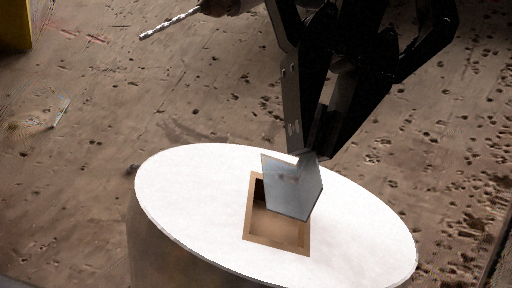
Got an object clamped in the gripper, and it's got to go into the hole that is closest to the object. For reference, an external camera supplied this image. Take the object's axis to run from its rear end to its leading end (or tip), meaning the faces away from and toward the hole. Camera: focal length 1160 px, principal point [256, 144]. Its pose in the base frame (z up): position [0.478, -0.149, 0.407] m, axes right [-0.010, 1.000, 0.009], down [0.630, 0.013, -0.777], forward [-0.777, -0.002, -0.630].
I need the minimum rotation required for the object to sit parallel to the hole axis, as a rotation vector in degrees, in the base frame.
[7, -2, 2]
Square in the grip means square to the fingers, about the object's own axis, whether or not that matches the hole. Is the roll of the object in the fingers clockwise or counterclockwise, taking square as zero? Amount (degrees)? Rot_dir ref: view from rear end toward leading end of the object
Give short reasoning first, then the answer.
Across its leading end, its midline runs from [263, 181] to [301, 193]
Square in the fingers, that would run from [263, 180] to [301, 193]
So it's rolled about 1° counterclockwise
=> counterclockwise, 1°
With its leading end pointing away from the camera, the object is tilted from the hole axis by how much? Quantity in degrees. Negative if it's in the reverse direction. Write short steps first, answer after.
Leading end at [282, 187]
10 mm back along its center line: [291, 167]
If it were straight, that would be at [289, 166]
The difference has a component of 0.1 px toward the camera
At about 0.98 px/mm, that's 0.1 / 0.98 = 0.1 mm
Its rear end leans asin(0.1 / 10) = 1° that way, so its leading end points away from the camera
=> +1
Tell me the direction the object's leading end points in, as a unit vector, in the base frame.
[0.21, -0.37, -0.91]
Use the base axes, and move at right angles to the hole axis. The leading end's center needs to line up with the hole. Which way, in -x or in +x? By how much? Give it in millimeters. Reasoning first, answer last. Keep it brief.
Move right ≈ 1.4 mm, along [0.21, 0.96, -0.20]
Move away from the camera ≈ -0.9 mm, along [-0.95, 0.14, -0.29]
x: 1.4 × 0.21 + -0.9 × -0.95 = 1.1 mm
=> +x, 1.1 mm
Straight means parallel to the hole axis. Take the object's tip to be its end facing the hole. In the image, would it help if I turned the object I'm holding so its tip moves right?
Yes
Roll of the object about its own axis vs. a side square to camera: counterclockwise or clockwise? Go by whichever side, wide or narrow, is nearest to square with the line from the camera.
counterclockwise
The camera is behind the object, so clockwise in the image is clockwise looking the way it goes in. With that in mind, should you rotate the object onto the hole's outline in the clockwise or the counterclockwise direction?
Rotate it in the clockwise direction.
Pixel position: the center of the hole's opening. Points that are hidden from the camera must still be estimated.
[278, 211]
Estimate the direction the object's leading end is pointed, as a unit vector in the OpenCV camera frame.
[-0.38, 0.83, 0.41]
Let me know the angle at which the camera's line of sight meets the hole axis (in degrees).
64°
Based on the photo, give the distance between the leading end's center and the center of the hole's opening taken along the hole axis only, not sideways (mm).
10.6 mm
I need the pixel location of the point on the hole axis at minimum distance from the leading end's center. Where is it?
[285, 189]
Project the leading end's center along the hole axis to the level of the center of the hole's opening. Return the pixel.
[275, 209]
